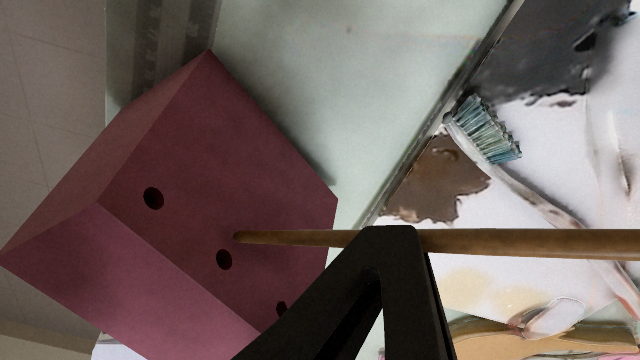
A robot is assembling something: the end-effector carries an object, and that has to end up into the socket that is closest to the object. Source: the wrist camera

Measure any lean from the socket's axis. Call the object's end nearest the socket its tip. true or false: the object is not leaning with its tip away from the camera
false
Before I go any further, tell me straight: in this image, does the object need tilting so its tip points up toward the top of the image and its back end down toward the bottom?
No
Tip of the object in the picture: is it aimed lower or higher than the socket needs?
higher
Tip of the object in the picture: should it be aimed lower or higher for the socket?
lower
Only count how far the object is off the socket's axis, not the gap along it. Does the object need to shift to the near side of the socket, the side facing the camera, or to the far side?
near
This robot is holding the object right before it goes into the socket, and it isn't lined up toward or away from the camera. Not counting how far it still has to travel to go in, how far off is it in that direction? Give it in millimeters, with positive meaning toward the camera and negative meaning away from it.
-6.8 mm
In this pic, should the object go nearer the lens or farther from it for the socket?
Nearer
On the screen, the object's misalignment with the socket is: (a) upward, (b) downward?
(a) upward
